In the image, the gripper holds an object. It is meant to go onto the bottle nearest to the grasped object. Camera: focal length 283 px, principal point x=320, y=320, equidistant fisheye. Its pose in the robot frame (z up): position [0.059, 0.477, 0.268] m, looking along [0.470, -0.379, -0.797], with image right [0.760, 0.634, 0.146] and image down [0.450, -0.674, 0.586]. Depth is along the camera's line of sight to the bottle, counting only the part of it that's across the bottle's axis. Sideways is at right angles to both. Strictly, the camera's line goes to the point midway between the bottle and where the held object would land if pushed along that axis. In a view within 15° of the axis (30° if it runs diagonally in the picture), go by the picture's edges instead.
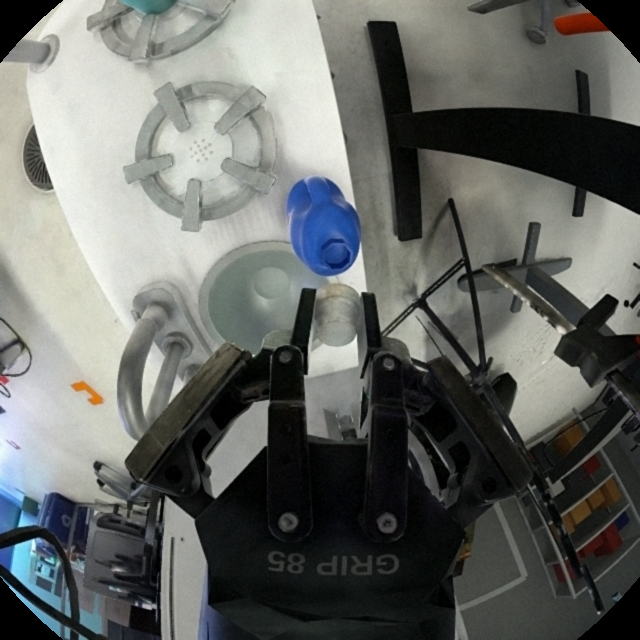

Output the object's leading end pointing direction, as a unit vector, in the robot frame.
[0.07, 0.25, -0.97]
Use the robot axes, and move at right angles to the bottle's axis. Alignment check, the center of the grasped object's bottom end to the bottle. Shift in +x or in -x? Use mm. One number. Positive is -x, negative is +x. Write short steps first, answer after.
Move right ≈ 10.2 mm, along [0.47, 0.88, 0.00]
Move away from the camera ≈ -7.1 mm, along [0.88, -0.47, 0.00]
x: 10.2 × 0.47 + -7.1 × 0.88 = -1.5 mm
So: +1.5
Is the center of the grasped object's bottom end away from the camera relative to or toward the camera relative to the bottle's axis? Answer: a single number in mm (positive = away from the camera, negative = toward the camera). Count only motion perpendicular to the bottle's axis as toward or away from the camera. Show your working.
Leading end at x=336, y=301, bottle at x=337, y=257
Gap along the axis ≈ 32.9 mm
Pushed straight on, it lands at x=326, y=273
Its miss has a component of 10.2 px away from the camera
Scale that way ≈ 1.44 px/mm
Offset = 10.2 / 1.44 = 7.1 mm
So: +7.1
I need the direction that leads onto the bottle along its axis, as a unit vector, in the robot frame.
[0.00, 0.00, -1.00]
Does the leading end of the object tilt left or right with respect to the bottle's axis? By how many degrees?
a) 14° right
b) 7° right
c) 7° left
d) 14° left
a
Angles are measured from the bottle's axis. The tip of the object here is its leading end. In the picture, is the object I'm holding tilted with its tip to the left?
No
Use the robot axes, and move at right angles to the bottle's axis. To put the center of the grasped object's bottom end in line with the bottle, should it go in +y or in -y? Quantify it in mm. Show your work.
Move right ≈ 10.2 mm, along [0.47, 0.88, 0.00]
Move away from the camera ≈ -7.1 mm, along [0.88, -0.47, 0.00]
y: 10.2 × 0.88 + -7.1 × -0.47 = 12.3 mm
So: +y, 12.3 mm
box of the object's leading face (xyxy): [313, 282, 360, 318]
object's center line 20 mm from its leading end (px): x=336, y=328
